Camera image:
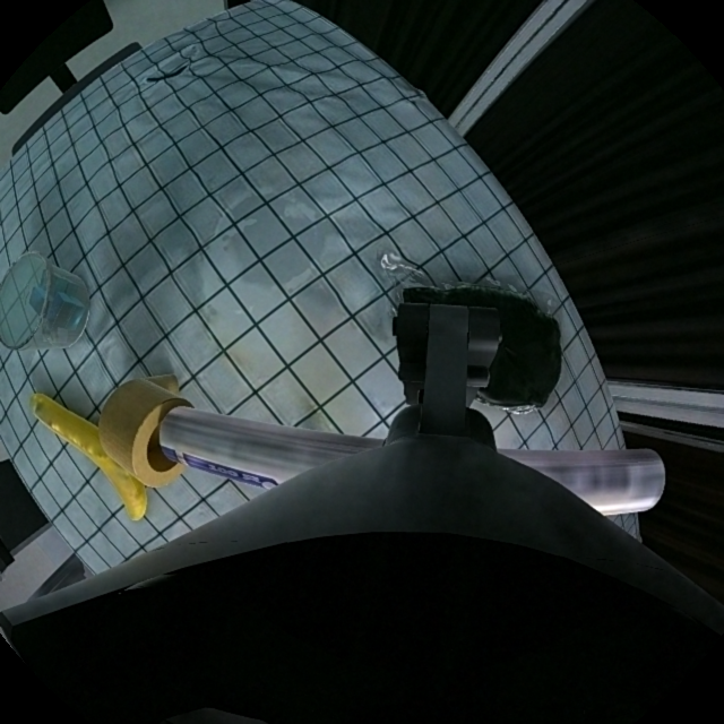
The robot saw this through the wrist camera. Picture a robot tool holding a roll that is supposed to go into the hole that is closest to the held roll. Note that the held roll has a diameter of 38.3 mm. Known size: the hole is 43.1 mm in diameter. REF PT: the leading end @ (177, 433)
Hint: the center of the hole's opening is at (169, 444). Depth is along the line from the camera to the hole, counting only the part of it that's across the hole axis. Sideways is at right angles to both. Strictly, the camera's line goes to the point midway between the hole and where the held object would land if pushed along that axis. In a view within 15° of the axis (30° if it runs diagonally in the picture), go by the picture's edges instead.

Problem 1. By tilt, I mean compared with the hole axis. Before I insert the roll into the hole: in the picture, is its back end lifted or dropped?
Lifted

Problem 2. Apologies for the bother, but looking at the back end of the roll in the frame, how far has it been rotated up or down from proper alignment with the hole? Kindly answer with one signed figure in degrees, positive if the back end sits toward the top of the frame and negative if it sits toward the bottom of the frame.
+10°

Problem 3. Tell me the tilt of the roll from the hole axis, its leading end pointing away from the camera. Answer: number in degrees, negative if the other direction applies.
7

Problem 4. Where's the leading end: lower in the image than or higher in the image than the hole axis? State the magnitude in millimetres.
10 mm higher

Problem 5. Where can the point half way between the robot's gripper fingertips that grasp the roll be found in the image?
(428, 474)

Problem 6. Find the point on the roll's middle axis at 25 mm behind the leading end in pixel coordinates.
(203, 440)

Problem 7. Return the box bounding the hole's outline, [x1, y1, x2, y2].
[146, 415, 189, 472]

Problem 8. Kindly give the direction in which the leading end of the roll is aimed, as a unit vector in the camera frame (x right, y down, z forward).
[-0.98, -0.07, 0.21]

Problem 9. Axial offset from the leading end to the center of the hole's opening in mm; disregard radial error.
4 mm

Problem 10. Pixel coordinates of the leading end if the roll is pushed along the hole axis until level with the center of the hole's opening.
(173, 431)

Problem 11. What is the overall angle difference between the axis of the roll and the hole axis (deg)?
12
